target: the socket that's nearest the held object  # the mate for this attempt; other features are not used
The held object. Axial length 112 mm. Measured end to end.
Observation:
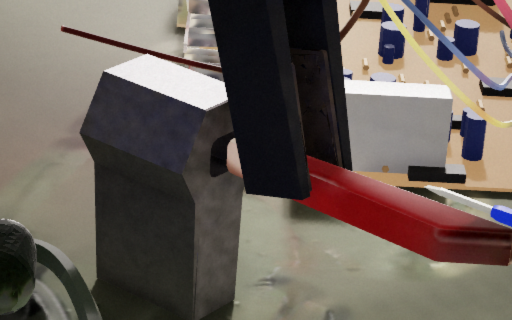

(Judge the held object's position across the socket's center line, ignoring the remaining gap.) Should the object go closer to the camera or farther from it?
Closer

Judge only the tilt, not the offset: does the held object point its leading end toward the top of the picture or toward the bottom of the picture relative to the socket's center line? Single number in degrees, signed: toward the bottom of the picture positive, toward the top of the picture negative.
1

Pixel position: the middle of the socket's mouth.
(224, 154)

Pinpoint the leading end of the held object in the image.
(231, 152)

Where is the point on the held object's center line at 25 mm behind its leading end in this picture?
(288, 173)

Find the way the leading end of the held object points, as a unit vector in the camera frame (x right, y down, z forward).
[-0.79, -0.30, 0.54]

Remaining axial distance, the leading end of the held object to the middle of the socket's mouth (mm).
1.4 mm

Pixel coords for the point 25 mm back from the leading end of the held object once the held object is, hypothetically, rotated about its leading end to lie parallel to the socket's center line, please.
(288, 174)

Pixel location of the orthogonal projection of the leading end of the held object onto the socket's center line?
(227, 155)

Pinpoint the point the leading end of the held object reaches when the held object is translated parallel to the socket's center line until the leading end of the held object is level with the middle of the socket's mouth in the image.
(228, 150)
